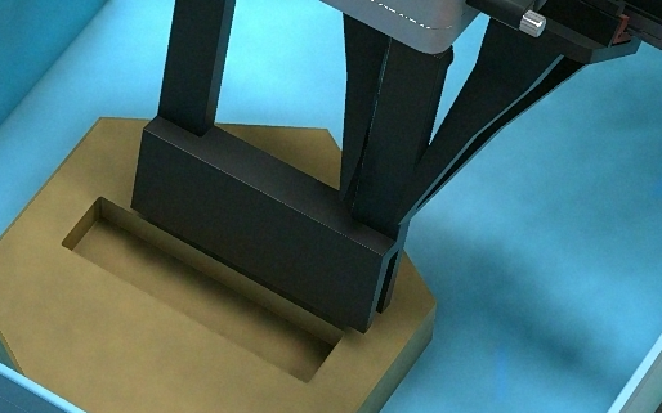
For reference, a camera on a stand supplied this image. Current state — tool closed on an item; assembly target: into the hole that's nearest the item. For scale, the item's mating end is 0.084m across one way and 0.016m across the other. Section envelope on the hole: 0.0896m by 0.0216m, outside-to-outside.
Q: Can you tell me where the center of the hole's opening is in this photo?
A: [201, 288]

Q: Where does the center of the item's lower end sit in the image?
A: [258, 256]

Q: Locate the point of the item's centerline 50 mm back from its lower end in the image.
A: [282, 138]

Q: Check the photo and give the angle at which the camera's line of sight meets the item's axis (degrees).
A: 45.0°

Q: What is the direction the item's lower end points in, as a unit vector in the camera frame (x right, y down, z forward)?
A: [-0.15, 0.69, 0.71]

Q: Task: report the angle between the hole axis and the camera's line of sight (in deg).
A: 32.0°

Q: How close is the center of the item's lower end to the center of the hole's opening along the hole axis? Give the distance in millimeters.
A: 3.7 mm

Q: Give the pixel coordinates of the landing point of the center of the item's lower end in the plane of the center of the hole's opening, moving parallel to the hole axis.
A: [258, 263]

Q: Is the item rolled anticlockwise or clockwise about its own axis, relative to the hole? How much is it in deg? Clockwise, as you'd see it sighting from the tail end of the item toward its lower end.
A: anticlockwise, 0.5°

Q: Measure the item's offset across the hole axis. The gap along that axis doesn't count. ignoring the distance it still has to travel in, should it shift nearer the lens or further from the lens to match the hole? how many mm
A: nearer the lens, 9.4 mm

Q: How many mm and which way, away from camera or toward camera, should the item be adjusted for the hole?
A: 9.4 mm toward the camera.

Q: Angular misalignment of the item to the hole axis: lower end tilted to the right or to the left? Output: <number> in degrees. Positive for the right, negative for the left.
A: -6.8

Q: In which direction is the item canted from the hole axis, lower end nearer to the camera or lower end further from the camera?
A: nearer
